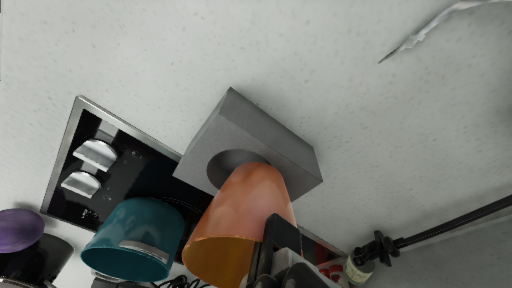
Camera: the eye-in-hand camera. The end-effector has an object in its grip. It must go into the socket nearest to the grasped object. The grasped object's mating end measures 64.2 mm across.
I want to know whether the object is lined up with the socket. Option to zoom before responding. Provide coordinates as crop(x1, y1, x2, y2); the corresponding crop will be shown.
crop(170, 88, 370, 288)
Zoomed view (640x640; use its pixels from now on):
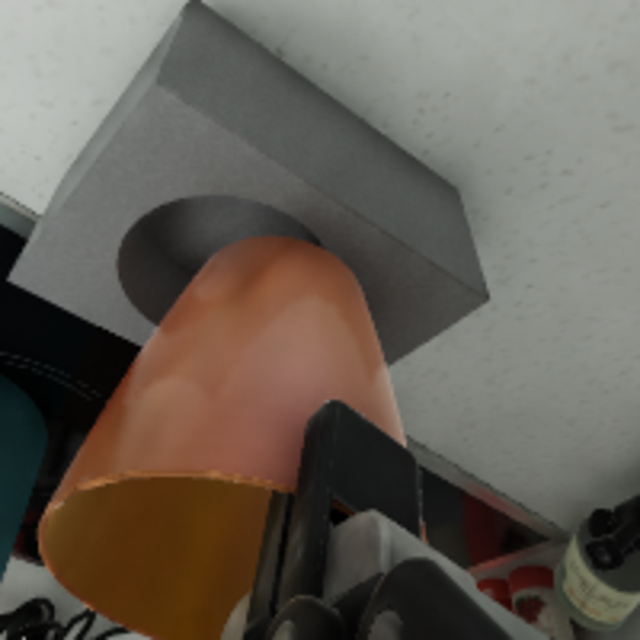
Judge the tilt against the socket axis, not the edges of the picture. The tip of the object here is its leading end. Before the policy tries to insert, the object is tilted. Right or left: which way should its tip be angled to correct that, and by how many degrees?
Left, 5 degrees
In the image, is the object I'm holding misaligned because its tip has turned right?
Yes
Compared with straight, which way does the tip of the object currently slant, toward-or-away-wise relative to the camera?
Away from the camera
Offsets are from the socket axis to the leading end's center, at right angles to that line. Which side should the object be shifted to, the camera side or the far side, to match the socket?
The camera side, 2.5 mm.
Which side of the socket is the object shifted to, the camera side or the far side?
The far side, 2.5 mm.
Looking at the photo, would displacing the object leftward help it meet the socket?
Yes
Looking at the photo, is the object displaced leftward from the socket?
No
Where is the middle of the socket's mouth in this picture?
(225, 279)
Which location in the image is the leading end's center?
(279, 298)
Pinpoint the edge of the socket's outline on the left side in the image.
(116, 268)
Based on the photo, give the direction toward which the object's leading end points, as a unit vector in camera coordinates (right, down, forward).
[0.13, -0.57, 0.81]
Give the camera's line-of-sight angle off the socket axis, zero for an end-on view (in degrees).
47°
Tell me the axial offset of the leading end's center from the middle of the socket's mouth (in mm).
2.5 mm
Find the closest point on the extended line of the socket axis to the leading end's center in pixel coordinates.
(224, 286)
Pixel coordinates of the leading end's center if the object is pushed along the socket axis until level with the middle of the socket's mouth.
(280, 291)
